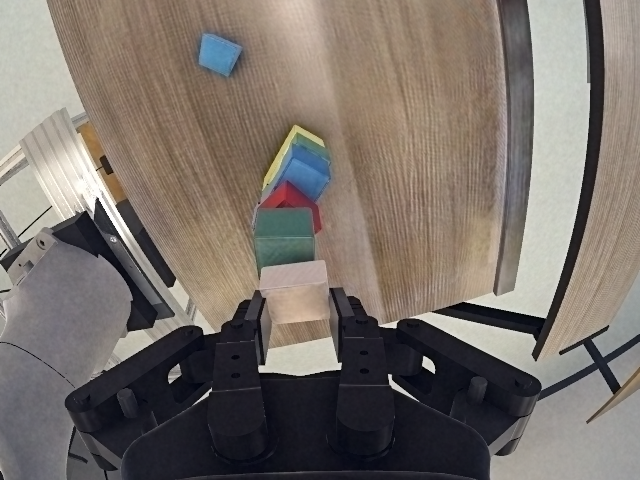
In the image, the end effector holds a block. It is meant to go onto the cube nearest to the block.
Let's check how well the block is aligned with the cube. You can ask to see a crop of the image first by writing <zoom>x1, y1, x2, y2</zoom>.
<zoom>240, 200, 380, 340</zoom>
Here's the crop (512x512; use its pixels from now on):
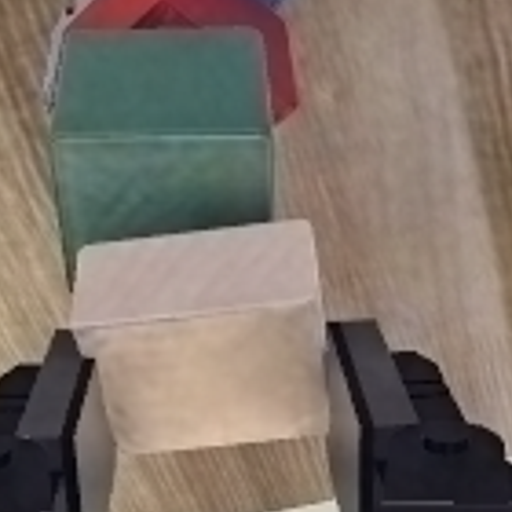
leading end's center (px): [209, 301]
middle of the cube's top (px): [165, 222]
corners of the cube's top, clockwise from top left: [45, 138], [275, 130], [274, 297], [68, 303]
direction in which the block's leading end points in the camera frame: [-0.06, -0.66, 0.75]
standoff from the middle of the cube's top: 7 mm
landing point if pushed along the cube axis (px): [208, 265]
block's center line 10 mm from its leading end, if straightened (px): [211, 352]
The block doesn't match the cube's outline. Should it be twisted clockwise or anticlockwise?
clockwise
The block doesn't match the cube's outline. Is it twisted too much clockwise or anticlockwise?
anticlockwise
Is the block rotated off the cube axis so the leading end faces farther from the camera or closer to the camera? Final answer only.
closer
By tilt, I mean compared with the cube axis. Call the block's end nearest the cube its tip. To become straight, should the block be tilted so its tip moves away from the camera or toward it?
It should be tilted so its tip moves away from the camera.
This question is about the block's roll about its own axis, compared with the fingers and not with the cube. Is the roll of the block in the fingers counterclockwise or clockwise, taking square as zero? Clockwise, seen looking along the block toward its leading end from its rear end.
counterclockwise
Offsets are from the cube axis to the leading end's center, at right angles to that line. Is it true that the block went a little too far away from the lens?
Yes
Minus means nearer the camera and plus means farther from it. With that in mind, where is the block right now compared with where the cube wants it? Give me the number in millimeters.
+8 mm
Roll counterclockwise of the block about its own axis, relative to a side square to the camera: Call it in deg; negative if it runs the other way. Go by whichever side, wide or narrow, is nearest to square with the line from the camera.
9
